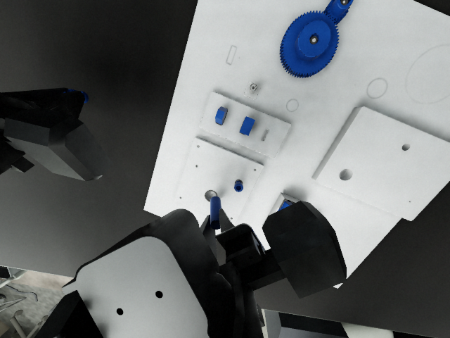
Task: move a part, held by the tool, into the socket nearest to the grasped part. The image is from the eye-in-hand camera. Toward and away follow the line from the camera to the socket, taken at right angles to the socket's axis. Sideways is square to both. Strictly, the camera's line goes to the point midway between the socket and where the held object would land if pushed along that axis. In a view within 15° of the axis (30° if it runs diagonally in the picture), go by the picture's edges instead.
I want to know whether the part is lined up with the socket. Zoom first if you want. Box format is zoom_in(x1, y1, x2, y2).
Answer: zoom_in(150, 160, 250, 260)
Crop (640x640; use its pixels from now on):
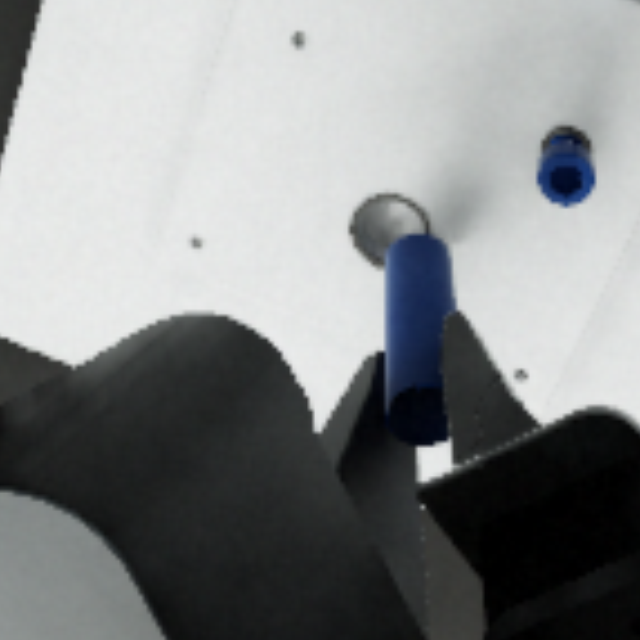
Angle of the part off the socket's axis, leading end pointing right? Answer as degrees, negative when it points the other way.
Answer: -14
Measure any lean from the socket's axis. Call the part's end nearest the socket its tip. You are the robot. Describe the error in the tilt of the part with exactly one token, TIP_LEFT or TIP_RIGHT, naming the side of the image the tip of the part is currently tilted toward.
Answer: TIP_LEFT
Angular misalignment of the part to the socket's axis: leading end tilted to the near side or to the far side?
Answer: near side
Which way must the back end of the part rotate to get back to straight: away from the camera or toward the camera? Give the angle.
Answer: Toward the camera, 5°
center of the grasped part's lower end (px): (417, 259)
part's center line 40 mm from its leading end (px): (425, 382)
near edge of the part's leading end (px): (429, 232)
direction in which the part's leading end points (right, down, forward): [-0.10, -0.41, 0.91]
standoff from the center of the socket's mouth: 9 mm
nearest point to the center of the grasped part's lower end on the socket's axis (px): (383, 250)
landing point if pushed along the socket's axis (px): (423, 241)
